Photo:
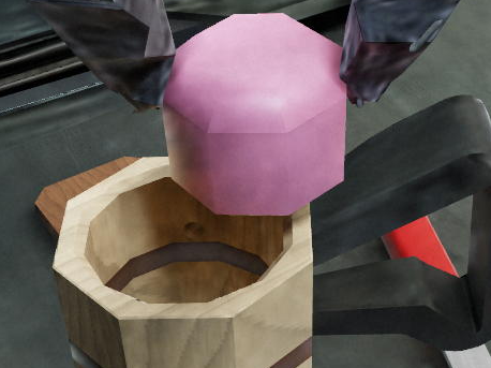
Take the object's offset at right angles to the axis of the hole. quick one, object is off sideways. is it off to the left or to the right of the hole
to the right
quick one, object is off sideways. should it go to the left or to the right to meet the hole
to the left
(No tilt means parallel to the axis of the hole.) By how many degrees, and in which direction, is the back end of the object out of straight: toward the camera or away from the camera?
6°, toward the camera
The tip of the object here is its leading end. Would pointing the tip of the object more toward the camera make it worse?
No
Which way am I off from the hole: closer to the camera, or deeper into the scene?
Deeper into the scene.
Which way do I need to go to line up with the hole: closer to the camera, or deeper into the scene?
Closer to the camera.
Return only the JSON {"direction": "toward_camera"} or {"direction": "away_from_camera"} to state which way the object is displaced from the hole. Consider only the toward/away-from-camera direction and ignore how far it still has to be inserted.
{"direction": "away_from_camera"}
